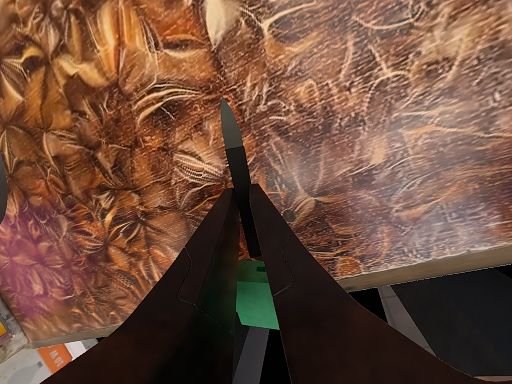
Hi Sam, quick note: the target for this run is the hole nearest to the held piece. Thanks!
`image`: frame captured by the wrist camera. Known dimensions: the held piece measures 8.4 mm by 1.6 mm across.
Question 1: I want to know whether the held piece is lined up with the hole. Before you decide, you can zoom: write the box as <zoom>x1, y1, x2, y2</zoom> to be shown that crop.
<zoom>220, 210, 320, 310</zoom>
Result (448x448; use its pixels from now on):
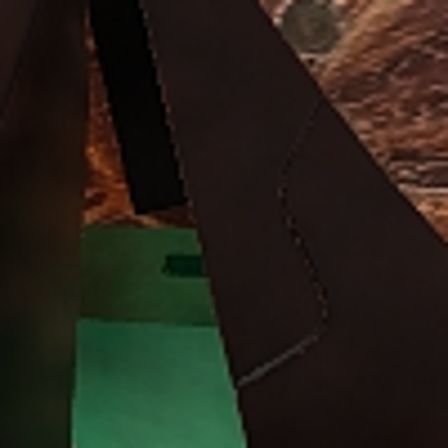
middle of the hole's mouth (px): [202, 265]
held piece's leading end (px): [167, 206]
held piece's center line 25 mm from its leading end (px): [131, 33]
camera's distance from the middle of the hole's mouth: 11.3 cm
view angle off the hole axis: 45°
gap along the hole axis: 10 mm
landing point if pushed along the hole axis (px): [182, 268]
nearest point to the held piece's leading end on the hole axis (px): [188, 204]
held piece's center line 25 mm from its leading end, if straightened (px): [124, 34]
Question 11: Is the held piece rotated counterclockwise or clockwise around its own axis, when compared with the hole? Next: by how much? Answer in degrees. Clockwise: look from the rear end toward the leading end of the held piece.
counterclockwise, 21°
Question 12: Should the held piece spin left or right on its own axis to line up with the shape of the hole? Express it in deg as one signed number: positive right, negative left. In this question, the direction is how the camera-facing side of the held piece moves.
-21
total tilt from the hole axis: 2°
